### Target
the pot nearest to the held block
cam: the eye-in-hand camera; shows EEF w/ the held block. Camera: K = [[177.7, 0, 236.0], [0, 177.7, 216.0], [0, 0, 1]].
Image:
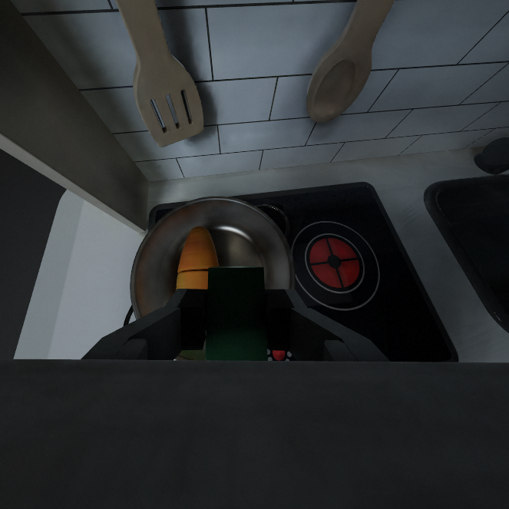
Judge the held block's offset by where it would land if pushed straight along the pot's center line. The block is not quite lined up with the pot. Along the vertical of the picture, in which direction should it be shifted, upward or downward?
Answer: Upward
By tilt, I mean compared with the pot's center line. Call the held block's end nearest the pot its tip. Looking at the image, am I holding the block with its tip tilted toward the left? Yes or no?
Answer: Yes
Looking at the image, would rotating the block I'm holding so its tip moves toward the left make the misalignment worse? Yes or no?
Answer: Yes
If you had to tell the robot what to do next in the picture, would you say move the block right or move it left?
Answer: I'd say move it left.
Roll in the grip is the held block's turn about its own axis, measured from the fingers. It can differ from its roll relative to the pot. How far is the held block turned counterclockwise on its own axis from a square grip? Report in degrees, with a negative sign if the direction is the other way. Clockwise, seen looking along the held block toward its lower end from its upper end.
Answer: 1
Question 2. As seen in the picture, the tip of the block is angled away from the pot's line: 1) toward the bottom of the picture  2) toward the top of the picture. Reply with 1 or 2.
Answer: 2
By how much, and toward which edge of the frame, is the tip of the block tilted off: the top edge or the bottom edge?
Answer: 8° toward the top edge
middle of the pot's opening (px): (213, 267)
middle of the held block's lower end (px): (231, 297)
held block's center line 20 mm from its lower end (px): (233, 305)
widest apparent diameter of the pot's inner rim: 167 px
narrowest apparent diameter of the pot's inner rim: 155 px
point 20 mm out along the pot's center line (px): (210, 262)
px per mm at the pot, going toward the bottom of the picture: 1.4
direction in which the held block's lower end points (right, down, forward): [-0.09, 0.25, 0.96]
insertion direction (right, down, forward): [-0.01, 0.39, 0.92]
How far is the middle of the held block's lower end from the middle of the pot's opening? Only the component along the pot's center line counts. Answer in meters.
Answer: Unclear from nearly end-on: about 0.0040 to 0.0190 m. A look from the side would settle it.
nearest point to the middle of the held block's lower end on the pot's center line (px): (211, 264)
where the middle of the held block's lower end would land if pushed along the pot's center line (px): (231, 297)
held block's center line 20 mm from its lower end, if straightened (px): (230, 298)
